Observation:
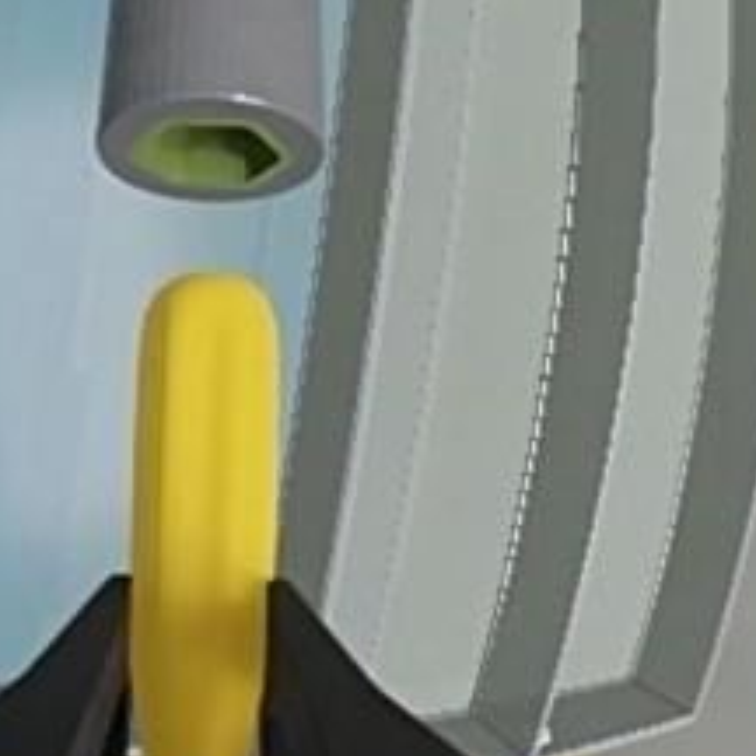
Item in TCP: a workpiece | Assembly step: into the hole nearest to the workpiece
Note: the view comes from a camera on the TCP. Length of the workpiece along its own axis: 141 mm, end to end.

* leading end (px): (209, 279)
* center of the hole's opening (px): (210, 156)
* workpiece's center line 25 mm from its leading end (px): (204, 465)
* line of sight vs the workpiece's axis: 72.6 degrees
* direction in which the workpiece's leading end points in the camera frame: [0.03, -0.99, 0.15]
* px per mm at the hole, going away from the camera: 3.3
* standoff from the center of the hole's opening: 18 mm
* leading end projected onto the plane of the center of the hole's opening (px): (213, 161)
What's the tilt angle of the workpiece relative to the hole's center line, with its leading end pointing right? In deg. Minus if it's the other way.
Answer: -0.4
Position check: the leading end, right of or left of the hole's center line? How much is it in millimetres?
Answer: 0 mm
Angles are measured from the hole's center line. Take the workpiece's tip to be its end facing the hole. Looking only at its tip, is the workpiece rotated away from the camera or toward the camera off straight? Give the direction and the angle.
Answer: Toward the camera, 1.8°
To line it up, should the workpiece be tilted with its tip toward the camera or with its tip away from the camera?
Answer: Tilt it 1.8° with its tip away from the camera.
